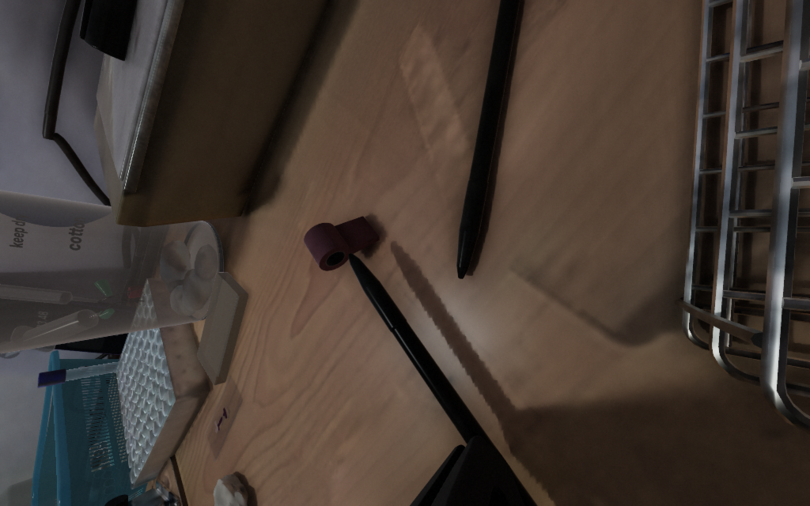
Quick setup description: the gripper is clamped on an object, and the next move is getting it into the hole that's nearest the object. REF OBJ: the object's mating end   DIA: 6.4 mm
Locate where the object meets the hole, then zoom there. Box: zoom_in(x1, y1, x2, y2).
zoom_in(280, 190, 390, 300)
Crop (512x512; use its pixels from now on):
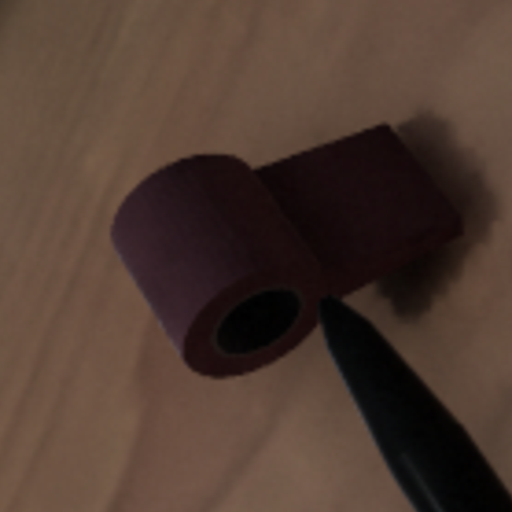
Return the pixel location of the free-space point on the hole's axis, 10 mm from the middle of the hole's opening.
(304, 390)
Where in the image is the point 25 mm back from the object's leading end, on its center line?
(457, 492)
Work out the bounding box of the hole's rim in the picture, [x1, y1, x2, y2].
[216, 288, 300, 354]
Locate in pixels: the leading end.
(324, 299)
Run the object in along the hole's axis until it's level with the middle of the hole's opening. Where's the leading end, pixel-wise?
(301, 267)
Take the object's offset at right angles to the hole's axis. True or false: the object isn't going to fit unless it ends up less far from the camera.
False
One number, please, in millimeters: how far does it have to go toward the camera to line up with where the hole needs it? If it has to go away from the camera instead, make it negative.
-4 mm
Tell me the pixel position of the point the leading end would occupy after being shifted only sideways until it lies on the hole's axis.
(280, 354)
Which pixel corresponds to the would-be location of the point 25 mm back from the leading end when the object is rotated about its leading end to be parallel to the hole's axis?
(454, 485)
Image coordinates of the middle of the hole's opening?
(259, 322)
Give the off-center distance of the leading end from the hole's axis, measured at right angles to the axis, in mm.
8 mm
